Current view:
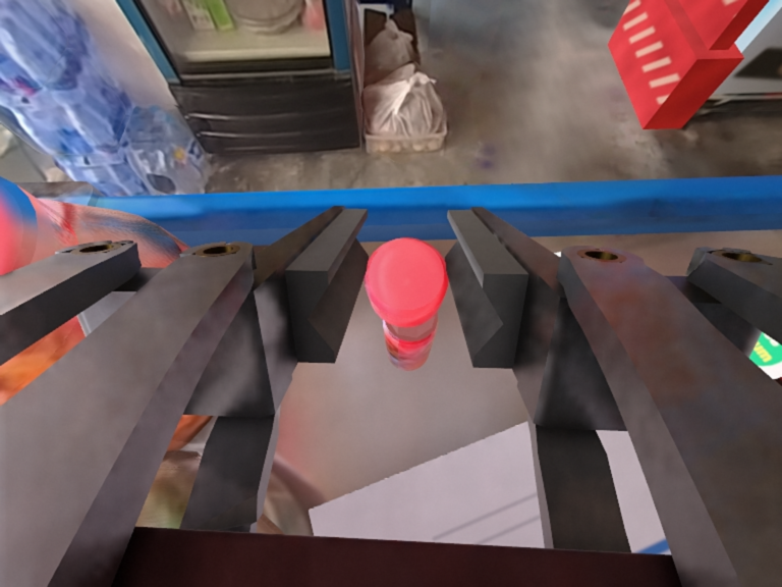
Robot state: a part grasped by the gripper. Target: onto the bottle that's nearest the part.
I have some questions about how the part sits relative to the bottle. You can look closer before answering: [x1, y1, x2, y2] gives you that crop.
[330, 230, 500, 400]
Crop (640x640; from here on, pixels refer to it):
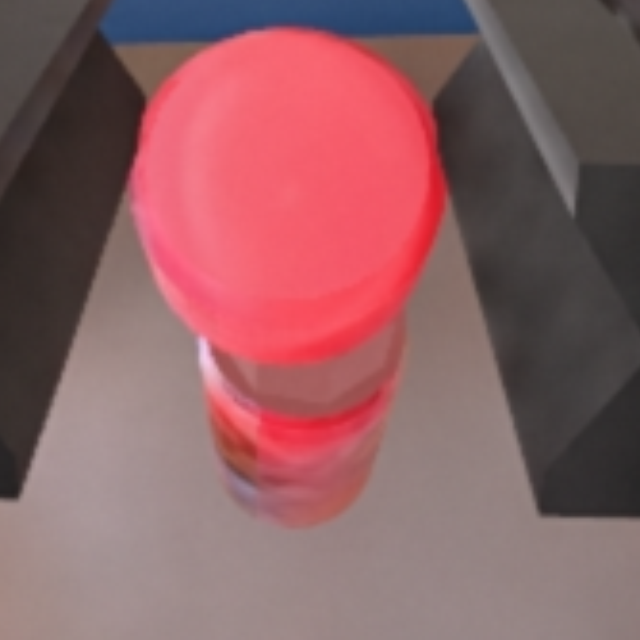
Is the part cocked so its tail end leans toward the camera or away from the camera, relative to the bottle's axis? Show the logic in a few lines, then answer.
Lower end at (285, 226)
20 mm back along its center line: (287, 160)
If it were straight, that would be at (290, 135)
The difference has a component of 24.4 px toward the camera
At about 10.1 px/mm, that's 24.4 / 10.1 = 2.4 mm
Its tail end leans asin(2.4 / 20) = 7° that way, so its lower end points away from the camera
Final answer: toward
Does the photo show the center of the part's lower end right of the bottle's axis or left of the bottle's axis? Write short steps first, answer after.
Lower end at (285, 226), bottle at (310, 269)
Gap along the axis ≈ 21.0 mm
Pushed straight on, it lands at (282, 298)
Its miss has a component of 25.3 px left
Scale that way ≈ 8.47 px/mm
Offset = 25.3 / 8.47 = 3.0 mm
Final answer: left
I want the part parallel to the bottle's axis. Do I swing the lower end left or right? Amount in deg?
0°
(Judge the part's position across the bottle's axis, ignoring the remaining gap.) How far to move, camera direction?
4.0 mm away from the camera.
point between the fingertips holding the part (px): (289, 27)
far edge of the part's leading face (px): (295, 96)
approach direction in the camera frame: [0.02, 0.40, 0.92]
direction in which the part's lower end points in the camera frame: [0.03, 0.28, 0.96]
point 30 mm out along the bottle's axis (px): (321, 153)
